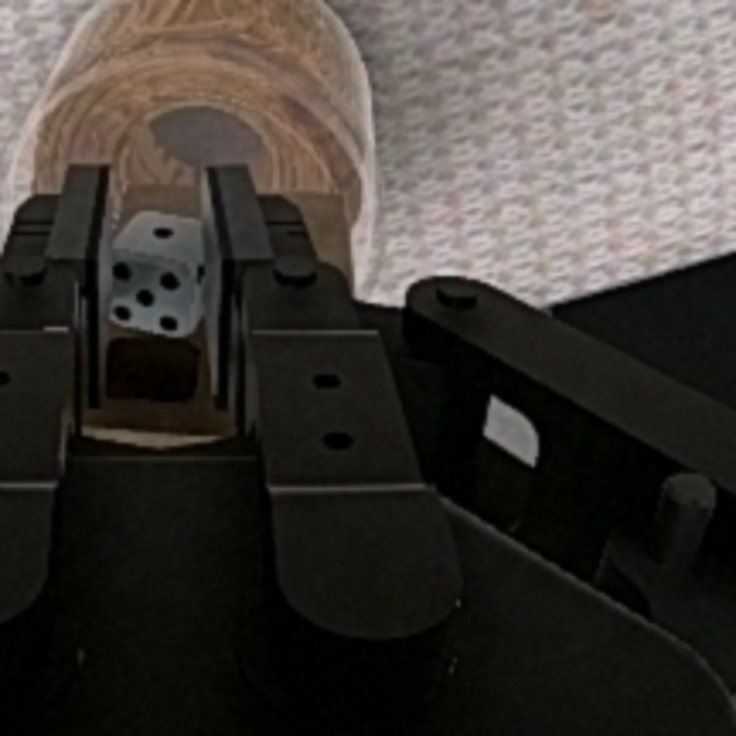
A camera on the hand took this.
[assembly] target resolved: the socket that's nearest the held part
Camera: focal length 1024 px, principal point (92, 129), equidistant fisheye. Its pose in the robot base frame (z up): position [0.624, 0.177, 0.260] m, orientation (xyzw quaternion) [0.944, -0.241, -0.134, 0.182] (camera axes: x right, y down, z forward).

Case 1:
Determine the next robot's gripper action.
Twist the held part 14.1 deg counterclockwise, as seen from its tail end. Move the held part 2 mm left and 10 mm towards the camera. Then push it straight in.
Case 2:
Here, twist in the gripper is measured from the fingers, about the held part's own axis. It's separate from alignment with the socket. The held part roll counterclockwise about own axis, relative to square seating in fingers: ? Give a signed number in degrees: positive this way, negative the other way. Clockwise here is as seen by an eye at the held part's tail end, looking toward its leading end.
-20.9
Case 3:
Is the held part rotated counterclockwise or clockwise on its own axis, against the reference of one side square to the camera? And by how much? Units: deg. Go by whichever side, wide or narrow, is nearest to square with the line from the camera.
20.1 deg clockwise
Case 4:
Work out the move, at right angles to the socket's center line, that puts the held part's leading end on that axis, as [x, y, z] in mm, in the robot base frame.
[-0.9, 0.5, 9.7]
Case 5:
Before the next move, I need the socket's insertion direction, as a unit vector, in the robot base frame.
[-0.49, -0.87, 0.00]
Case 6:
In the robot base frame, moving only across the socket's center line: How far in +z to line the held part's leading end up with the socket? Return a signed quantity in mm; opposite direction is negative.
10
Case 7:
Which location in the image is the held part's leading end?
(162, 312)
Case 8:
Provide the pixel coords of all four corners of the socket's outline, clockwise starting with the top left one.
(107, 336), (202, 342), (193, 403), (90, 395)
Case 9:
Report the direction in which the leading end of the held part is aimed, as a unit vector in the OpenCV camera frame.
[0.02, 0.91, 0.42]
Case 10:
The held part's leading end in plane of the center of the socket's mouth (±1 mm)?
no
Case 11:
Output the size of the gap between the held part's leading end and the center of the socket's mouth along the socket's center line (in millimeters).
4
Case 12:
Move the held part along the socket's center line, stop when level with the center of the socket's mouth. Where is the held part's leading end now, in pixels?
(161, 333)
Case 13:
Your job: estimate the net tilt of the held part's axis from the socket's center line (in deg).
0.5
